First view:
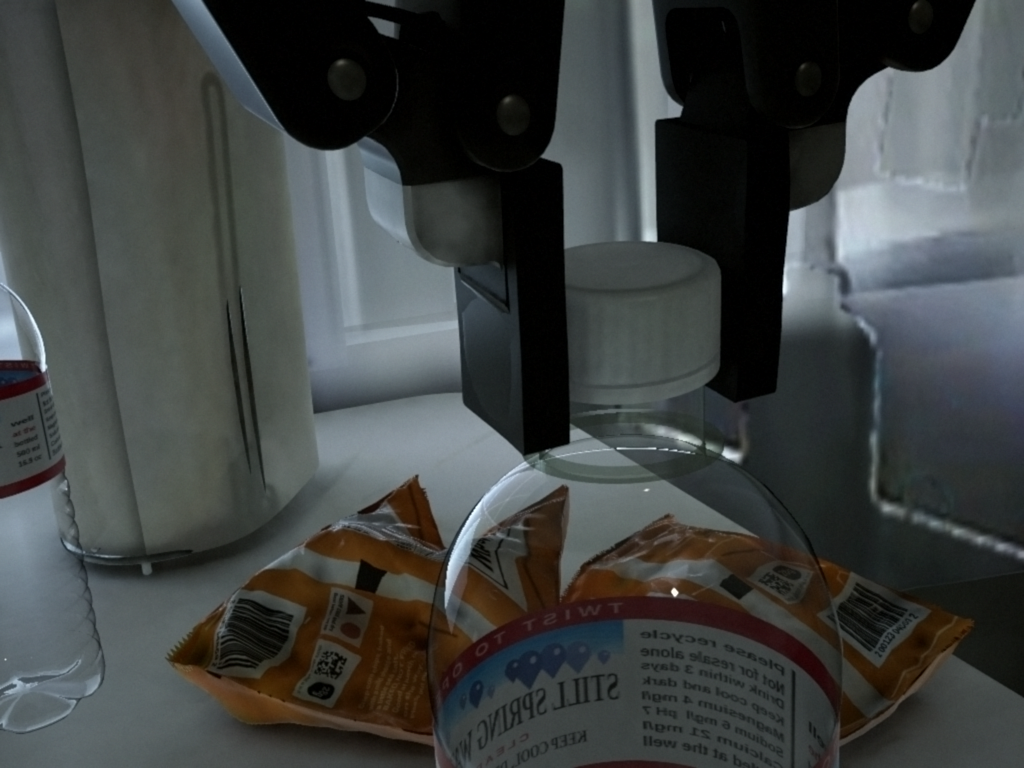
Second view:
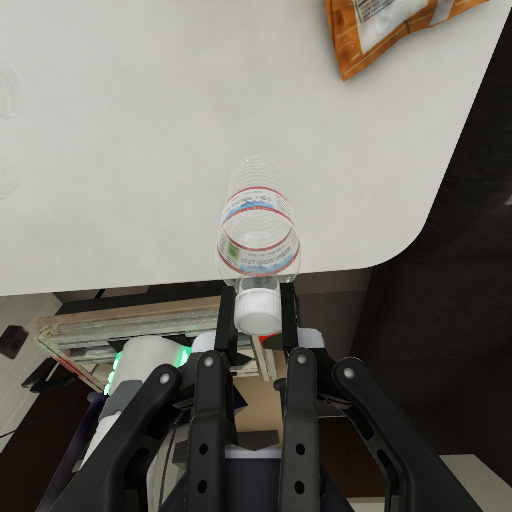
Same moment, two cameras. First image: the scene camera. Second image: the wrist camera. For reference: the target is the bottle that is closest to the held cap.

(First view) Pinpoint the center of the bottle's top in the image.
(621, 437)
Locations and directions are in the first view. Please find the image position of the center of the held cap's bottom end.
(619, 363)
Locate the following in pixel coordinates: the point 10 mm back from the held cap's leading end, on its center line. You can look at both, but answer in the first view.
(618, 297)
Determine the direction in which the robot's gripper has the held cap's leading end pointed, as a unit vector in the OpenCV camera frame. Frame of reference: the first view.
[0.05, 0.92, 0.40]
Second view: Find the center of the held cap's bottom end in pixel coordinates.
(259, 302)
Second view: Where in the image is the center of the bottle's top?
(259, 287)
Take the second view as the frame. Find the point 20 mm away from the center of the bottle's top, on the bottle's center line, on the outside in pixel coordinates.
(259, 313)
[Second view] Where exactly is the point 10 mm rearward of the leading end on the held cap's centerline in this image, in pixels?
(259, 317)
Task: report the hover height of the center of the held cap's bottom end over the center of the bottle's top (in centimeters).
1.13
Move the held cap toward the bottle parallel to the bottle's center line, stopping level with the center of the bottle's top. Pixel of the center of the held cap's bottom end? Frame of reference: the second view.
(259, 288)
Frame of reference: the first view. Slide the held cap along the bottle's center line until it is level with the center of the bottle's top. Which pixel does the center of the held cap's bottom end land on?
(622, 438)
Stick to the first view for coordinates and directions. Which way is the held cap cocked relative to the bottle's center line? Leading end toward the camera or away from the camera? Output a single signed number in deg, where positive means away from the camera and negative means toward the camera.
+7.3
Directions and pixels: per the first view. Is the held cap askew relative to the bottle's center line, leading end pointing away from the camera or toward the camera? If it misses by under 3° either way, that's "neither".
Away
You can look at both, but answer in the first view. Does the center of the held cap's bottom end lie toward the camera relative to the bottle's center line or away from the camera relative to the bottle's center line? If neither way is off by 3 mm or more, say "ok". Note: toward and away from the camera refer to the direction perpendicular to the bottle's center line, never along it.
ok
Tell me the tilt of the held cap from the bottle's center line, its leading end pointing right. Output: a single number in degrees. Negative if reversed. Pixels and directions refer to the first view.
-1.1
